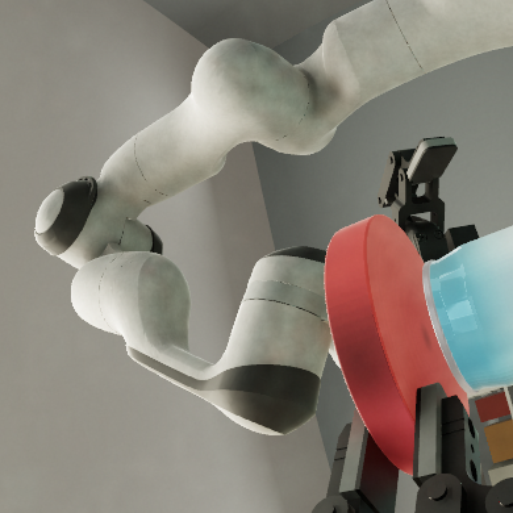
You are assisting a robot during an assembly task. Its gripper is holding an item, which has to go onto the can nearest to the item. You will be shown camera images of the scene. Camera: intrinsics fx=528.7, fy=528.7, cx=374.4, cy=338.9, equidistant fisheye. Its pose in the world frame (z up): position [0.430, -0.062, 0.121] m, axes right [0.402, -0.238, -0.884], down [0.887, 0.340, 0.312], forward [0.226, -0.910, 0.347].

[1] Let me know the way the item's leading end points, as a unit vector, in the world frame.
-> [0.02, 0.00, -1.00]

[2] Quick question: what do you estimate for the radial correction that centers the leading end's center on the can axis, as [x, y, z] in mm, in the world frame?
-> [-2.0, 4.8, 0.0]

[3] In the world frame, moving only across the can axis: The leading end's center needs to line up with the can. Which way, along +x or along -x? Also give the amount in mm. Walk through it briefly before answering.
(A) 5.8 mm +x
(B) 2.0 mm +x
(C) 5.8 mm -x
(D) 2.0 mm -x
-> Move toward the bottom of the picture ≈ -0.6 mm, along [0.96, 0.27, 0.00]
Move to the far side ≈ -5.2 mm, along [0.27, -0.96, 0.00]
x: -0.6 × 0.96 + -5.2 × 0.27 = -2.0 mm
Answer: D

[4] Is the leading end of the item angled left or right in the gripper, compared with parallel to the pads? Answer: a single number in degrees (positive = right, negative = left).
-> +89

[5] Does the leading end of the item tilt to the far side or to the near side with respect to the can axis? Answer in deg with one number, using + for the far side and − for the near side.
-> 0

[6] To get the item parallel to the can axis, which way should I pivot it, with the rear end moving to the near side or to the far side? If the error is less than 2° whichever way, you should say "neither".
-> neither

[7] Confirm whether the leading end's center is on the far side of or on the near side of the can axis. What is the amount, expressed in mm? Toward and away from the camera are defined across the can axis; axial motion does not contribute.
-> 5.2 mm to the far side
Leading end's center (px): [426, 337]
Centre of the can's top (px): [450, 327]
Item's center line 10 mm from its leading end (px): [401, 345]
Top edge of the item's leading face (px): [385, 214]
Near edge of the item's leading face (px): [385, 351]
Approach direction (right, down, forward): [0.88, -0.31, -0.35]
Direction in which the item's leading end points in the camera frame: [0.89, -0.30, -0.34]
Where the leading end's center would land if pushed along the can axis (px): [454, 328]
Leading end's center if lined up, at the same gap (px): [422, 337]
